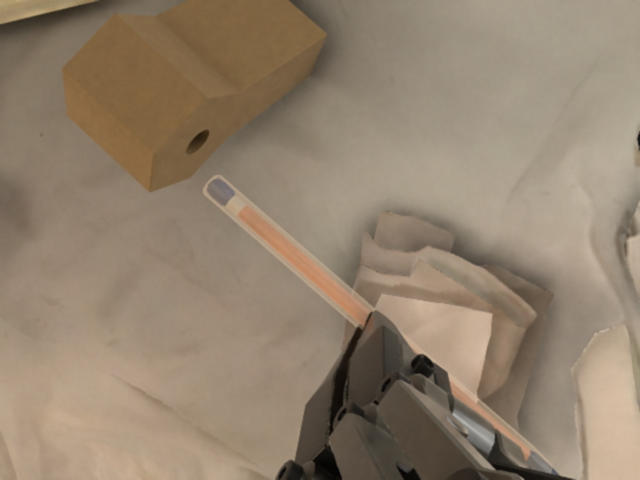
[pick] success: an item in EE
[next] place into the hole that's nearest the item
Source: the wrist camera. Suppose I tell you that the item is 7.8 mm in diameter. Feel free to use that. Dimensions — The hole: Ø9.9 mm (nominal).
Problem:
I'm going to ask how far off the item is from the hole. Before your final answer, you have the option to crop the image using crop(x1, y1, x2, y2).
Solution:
crop(120, 90, 310, 280)
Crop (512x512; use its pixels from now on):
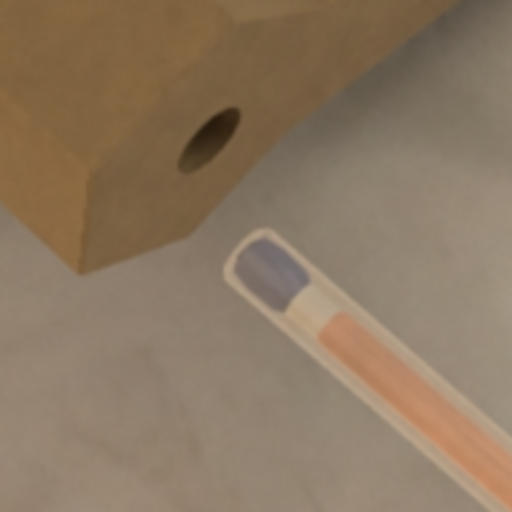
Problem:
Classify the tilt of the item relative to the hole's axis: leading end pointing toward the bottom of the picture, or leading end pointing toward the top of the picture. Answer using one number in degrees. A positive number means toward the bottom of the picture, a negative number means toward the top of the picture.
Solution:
2
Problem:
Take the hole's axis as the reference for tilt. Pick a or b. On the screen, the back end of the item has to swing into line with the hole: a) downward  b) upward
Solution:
a
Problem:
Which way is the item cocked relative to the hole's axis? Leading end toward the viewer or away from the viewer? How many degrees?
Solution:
Toward, 1°
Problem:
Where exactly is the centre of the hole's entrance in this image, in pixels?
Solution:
(209, 141)
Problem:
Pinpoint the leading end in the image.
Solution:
(243, 250)
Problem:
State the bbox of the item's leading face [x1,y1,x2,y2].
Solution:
[219, 224, 267, 277]
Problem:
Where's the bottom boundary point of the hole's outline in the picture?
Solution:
(179, 172)
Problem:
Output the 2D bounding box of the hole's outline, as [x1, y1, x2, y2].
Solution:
[177, 107, 240, 174]
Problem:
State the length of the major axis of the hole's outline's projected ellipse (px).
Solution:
87 px
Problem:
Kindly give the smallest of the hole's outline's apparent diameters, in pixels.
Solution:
30 px
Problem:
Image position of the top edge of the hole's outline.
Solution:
(239, 109)
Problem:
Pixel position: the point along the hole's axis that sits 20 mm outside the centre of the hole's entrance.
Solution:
(337, 258)
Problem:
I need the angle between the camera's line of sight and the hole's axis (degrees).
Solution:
70°
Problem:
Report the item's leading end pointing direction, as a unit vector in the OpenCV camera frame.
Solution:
[-0.76, -0.65, 0.06]
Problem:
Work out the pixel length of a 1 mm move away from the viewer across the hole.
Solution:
3.1
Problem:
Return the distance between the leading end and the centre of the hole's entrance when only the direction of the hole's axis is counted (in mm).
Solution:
11 mm
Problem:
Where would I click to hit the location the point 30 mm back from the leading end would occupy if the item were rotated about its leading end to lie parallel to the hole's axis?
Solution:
(436, 428)
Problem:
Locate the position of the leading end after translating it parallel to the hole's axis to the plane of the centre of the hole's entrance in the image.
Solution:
(173, 186)
